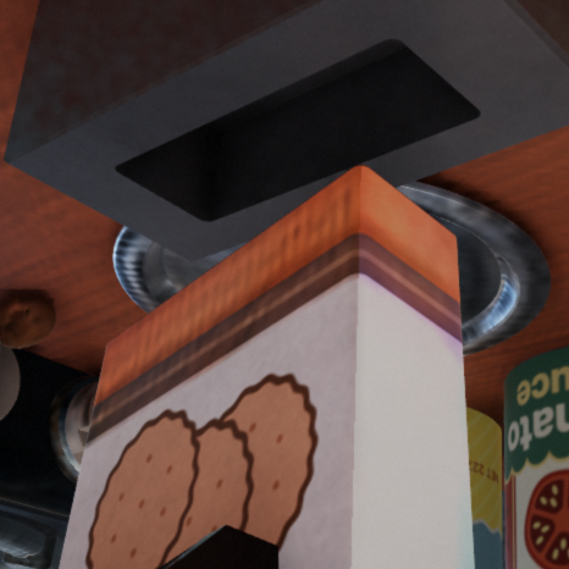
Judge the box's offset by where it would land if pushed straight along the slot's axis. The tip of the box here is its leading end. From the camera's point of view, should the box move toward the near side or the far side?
Toward the near side.
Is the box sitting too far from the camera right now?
Yes
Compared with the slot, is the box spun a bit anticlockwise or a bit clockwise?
anticlockwise
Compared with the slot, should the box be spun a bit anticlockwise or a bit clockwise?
clockwise
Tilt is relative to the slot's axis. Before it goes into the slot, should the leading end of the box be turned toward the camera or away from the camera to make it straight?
toward
